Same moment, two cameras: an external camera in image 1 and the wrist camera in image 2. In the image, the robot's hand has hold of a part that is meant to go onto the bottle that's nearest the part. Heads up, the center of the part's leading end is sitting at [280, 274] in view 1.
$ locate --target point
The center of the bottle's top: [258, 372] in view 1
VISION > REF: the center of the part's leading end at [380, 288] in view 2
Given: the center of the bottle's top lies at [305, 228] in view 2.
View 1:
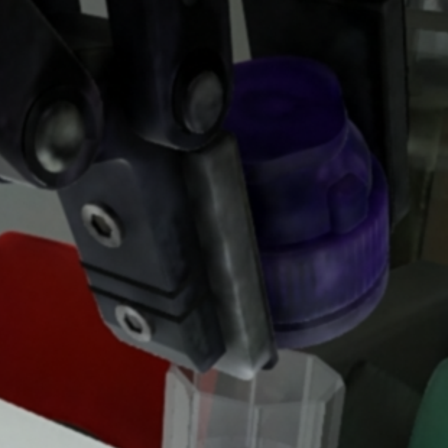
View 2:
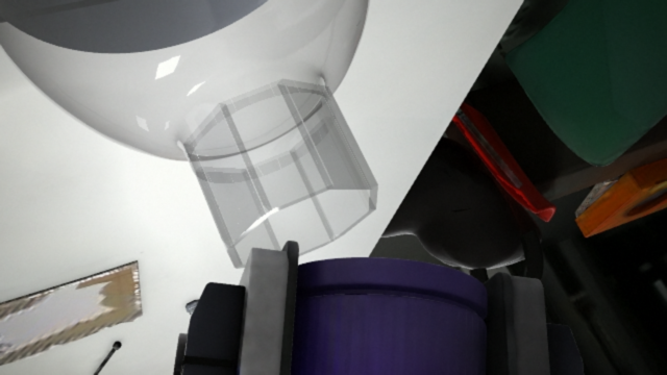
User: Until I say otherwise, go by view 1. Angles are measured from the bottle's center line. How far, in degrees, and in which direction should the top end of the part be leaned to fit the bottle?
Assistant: 8° to the right

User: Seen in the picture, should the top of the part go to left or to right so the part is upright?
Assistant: right

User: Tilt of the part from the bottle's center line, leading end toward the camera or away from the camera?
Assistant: away

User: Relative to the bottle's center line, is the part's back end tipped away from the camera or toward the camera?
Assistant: toward

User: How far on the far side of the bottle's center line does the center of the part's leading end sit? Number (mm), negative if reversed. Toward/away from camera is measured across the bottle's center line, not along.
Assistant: +6.3

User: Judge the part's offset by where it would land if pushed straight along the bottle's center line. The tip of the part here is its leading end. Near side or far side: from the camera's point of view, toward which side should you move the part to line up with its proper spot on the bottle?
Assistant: Near side
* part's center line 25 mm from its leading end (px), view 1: [267, 129]
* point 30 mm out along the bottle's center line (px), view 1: [276, 170]
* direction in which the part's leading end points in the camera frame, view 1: [0.07, 0.63, 0.77]
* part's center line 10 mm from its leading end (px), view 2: [377, 354]
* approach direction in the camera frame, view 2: [-0.40, -0.84, 0.37]
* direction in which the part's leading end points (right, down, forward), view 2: [0.06, -0.92, 0.38]
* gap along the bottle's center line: 13.7 mm
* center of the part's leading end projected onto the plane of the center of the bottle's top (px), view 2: [343, 211]
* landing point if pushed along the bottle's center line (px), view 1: [272, 359]
